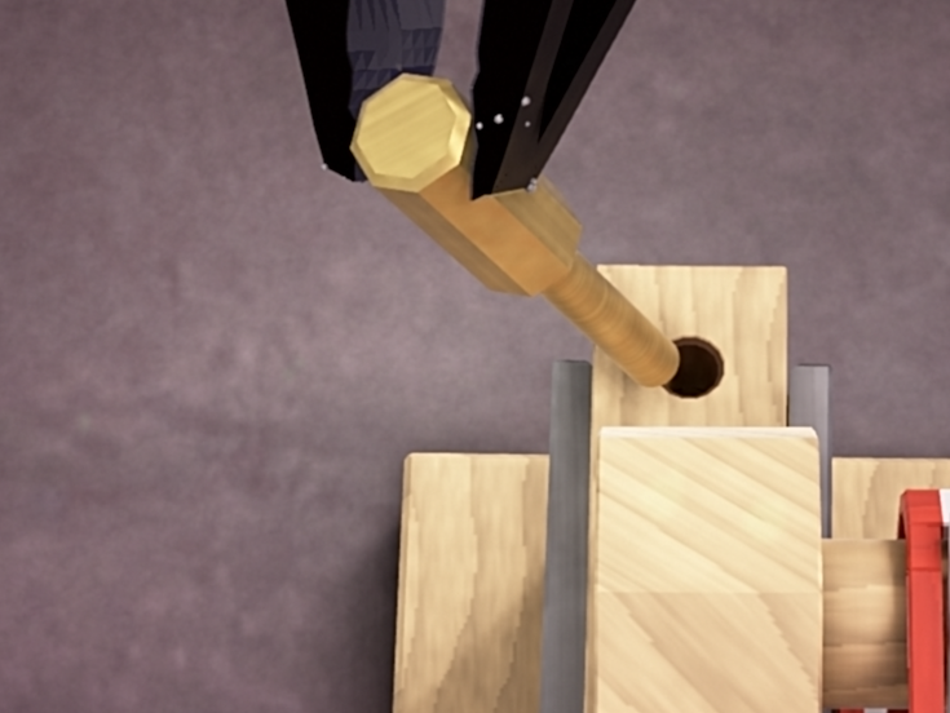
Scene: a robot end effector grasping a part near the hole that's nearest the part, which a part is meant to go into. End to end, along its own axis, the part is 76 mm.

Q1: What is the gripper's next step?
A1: Tilt the part's top 18° right and 8° farther from the camera, pivoting on its leading end. Shift the part 3.6 mm right and 1.7 mm farther from the camera. Then push it straight in.
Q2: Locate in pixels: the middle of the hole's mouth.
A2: (689, 367)
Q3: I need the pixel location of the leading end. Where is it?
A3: (657, 365)
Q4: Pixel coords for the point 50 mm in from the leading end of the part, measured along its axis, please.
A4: (501, 218)
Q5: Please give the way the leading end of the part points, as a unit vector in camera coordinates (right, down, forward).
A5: [0.34, 0.28, 0.90]
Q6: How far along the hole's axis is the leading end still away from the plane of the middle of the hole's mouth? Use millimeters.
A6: 4.1 mm
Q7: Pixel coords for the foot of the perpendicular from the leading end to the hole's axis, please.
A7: (689, 351)
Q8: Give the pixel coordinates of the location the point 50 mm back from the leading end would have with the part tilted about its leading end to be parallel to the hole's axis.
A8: (653, 147)
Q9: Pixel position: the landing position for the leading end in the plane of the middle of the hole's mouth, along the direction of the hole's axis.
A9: (657, 381)
